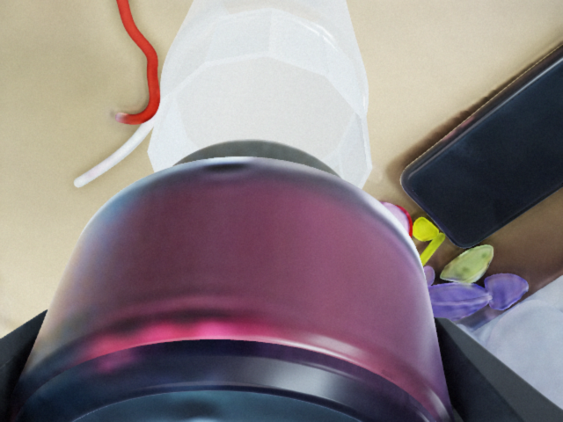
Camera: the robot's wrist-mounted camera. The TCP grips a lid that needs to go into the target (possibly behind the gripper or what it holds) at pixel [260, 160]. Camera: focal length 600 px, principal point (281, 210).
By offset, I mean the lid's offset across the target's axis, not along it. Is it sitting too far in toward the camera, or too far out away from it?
Too far in toward the camera

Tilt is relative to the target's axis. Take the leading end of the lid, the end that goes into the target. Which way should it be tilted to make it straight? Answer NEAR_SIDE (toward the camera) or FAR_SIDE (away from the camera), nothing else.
FAR_SIDE

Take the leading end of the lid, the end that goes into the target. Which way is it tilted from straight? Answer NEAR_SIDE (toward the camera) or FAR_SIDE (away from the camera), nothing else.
NEAR_SIDE
